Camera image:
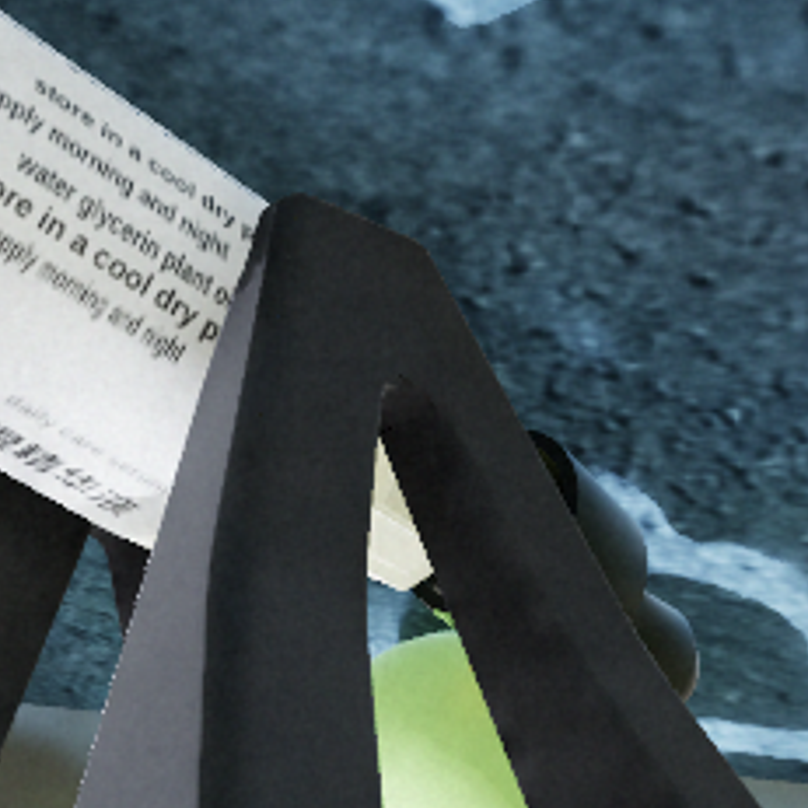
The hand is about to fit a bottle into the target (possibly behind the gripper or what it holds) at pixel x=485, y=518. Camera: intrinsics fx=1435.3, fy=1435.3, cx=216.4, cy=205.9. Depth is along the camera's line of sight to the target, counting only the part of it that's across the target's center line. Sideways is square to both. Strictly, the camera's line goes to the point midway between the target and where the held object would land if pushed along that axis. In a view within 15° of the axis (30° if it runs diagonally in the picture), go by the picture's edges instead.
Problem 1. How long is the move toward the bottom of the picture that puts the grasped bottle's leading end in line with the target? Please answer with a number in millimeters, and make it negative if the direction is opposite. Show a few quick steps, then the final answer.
Leading end at (420, 513), target at (485, 518)
Gap along the axis ≈ 6.3 mm
Pushed straight in, it lands at (461, 550)
Its miss has a component of 39.6 px toward the bottom of the picture
Scale that way ≈ 11.59 px/mm
Offset = 39.6 / 11.59 = 3.4 mm
Answer: -3.4
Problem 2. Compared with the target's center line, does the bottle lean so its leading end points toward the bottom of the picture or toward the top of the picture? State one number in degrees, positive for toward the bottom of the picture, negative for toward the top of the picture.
-7
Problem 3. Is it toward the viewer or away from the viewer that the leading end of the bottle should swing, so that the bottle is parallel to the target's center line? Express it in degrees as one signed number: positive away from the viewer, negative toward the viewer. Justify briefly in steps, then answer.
If it were straight, the bottle would be seen about 48° from end-on
It's seen about 54° from end-on
Its tail end leans 54 - 48 = 6° away from the viewer, so its leading end points toward the viewer
Answer: 6
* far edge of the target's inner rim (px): (439, 477)
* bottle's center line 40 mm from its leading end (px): (39, 269)
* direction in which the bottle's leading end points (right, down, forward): [0.75, 0.53, 0.39]
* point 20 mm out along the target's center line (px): (347, 391)
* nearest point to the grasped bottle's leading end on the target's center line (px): (444, 480)
